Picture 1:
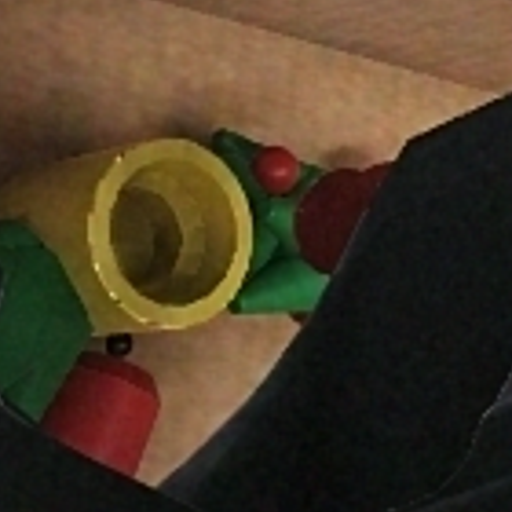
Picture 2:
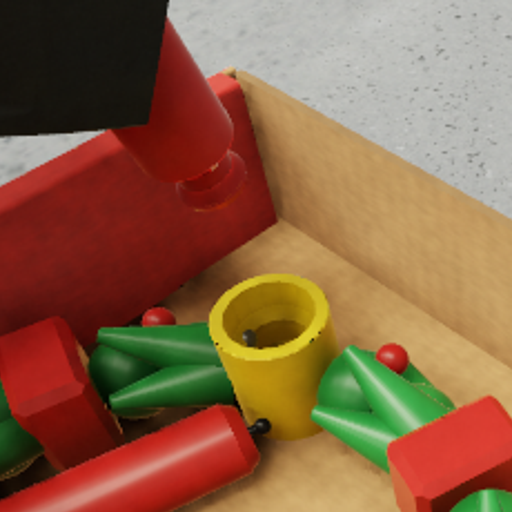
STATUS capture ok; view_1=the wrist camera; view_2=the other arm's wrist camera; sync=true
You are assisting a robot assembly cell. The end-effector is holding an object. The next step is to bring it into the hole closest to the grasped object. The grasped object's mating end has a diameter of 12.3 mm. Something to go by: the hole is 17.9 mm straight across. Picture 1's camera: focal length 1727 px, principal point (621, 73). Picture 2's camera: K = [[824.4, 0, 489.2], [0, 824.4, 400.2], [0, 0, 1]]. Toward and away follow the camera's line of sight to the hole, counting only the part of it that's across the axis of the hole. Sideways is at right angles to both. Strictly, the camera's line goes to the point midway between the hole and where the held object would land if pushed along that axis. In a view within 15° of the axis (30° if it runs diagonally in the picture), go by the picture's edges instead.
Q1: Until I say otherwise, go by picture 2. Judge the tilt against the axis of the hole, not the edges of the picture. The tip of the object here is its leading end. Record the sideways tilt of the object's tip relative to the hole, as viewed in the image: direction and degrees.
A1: Right, 13°
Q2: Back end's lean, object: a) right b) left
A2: b
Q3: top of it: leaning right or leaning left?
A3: left
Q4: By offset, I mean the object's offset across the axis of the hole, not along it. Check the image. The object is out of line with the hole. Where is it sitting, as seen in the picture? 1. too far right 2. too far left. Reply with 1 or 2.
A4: 2
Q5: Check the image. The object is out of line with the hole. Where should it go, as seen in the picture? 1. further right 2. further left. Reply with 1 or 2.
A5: 1
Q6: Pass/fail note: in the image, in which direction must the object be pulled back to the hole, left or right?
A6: Right
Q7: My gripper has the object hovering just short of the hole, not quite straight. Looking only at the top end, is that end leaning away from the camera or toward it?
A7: Toward the camera.
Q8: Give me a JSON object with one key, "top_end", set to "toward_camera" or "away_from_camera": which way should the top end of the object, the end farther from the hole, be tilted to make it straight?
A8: {"top_end": "away_from_camera"}
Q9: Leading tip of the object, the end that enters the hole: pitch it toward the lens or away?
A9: Toward the lens
